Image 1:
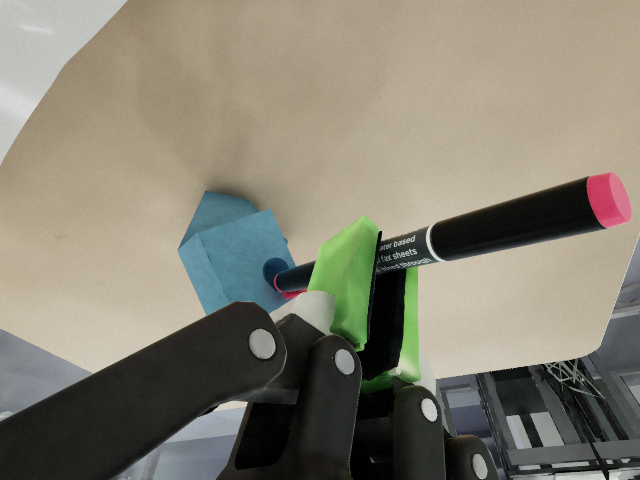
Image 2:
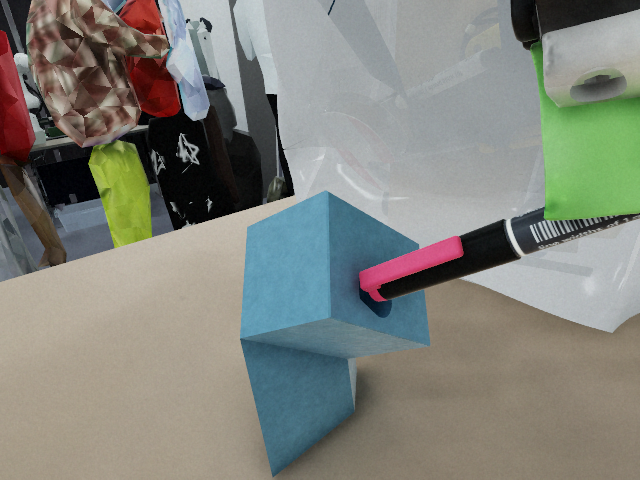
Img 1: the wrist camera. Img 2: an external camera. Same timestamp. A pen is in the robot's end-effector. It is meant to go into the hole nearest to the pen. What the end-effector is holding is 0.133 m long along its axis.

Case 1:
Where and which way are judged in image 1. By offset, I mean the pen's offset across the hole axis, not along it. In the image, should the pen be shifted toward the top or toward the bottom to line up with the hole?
Toward the top
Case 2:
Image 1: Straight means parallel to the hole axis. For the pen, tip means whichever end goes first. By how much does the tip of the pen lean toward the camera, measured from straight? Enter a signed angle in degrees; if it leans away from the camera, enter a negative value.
-4°
